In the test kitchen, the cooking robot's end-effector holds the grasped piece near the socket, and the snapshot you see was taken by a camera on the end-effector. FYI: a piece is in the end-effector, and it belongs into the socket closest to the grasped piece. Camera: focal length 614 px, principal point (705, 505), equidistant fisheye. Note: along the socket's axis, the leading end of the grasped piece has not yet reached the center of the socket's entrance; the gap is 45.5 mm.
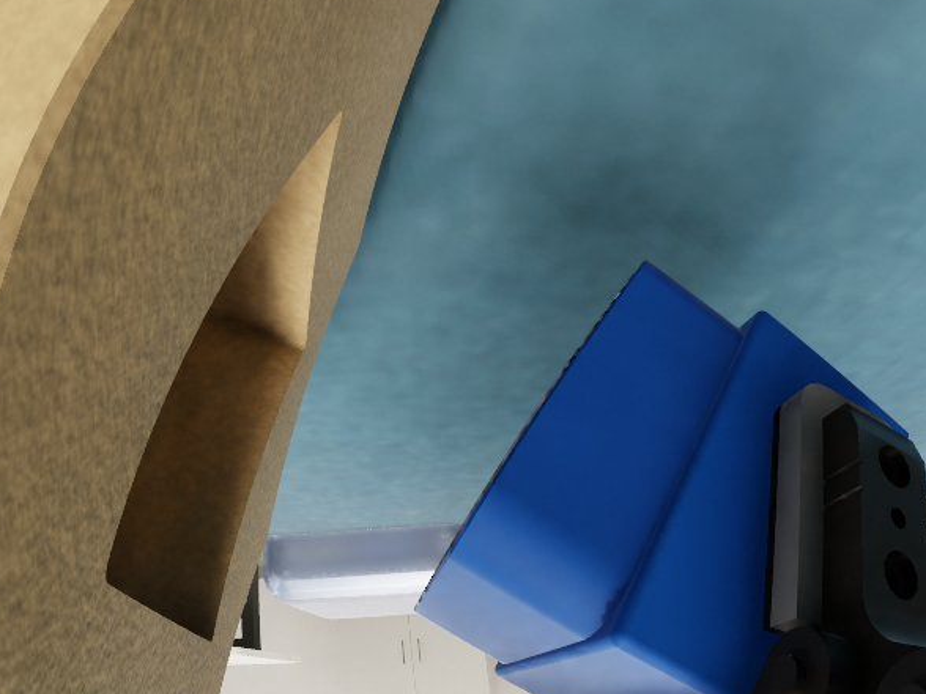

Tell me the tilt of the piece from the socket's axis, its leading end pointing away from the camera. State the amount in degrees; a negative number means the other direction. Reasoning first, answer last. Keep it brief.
If it were straight, the piece would be seen about 102° from end-on
It's seen about 90° from end-on
Its back end leans 102 - 90 = 12° towards the camera, so its leading end points away from the camera
Answer: 12
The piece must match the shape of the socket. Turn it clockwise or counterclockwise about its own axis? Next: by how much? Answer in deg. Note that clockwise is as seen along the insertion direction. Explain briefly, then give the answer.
Across its leading end, its midline runs from (425, 589) to (588, 334)
Matched to the socket, that would run from (425, 589) to (588, 334)
So it's rolled about 0°
Answer: 0°
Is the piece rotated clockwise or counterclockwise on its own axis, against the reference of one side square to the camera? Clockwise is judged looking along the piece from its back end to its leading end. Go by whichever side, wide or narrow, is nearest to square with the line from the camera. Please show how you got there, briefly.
Across its leading end, its midline runs from (425, 589) to (588, 334)
Square to the camera, that would run from (426, 587) to (609, 305)
So it's rolled about 28° clockwise
Answer: clockwise
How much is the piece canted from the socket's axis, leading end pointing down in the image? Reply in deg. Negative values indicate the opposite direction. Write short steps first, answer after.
Leading end at (513, 443)
50 mm back along its center line: (738, 588)
If it were straight, that would be at (743, 519)
The difference has a component of 66.6 px down in the image
At about 5.0 px/mm, that's 66.6 / 5.0 = 13.3 mm
Its back end leans asin(13.3 / 50) = 15° that way, so its leading end points up in the image
Answer: -15
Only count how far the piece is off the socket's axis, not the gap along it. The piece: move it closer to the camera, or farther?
Closer
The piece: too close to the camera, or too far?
Too far
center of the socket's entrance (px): (239, 411)
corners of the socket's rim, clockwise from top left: (343, 107), (305, 345), (211, 642), (103, 580)
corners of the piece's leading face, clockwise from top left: (658, 241), (409, 616), (456, 539), (541, 400)
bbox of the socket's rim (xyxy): [103, 107, 343, 642]
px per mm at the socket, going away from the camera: 1.4
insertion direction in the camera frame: [-0.81, -0.27, -0.51]
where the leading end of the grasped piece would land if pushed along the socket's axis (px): (264, 361)
